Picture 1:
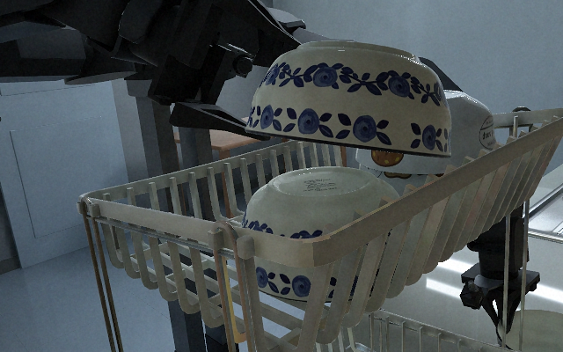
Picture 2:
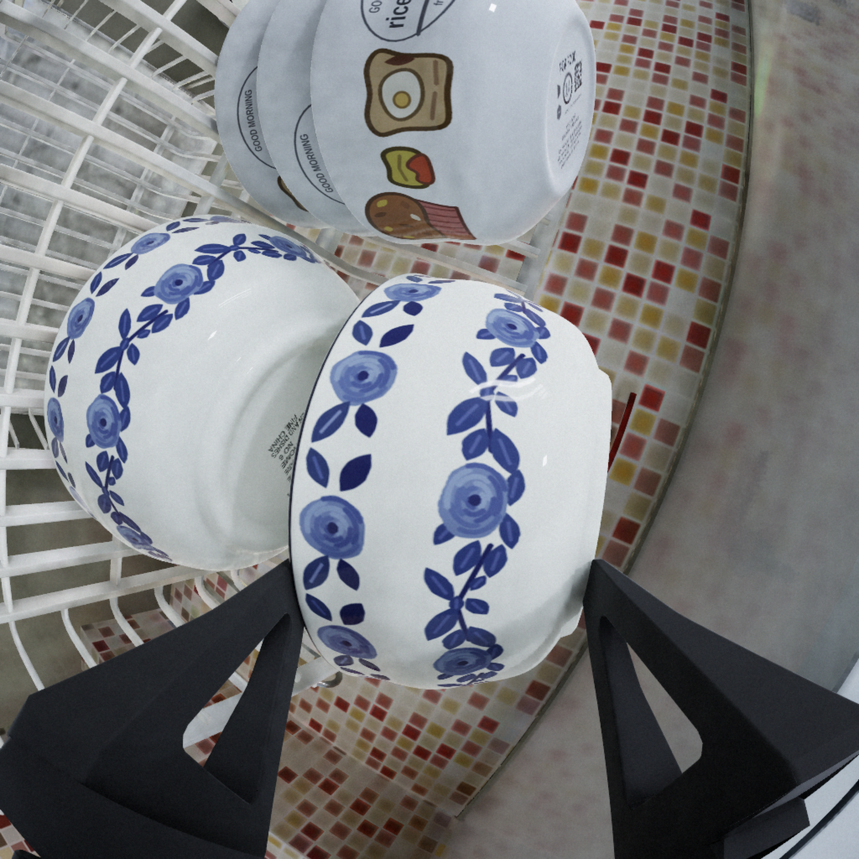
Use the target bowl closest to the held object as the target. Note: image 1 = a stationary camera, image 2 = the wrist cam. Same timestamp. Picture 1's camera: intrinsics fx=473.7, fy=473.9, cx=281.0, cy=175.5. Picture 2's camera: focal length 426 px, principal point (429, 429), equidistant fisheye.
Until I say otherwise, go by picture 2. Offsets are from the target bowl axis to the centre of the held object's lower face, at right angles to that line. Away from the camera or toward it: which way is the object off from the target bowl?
away
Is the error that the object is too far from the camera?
Yes
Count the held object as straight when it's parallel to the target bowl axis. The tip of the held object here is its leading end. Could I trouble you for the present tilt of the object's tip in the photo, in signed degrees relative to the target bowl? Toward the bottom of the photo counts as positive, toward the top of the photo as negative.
+15°
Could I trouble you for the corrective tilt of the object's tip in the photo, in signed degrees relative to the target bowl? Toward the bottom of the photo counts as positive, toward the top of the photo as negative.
-15°
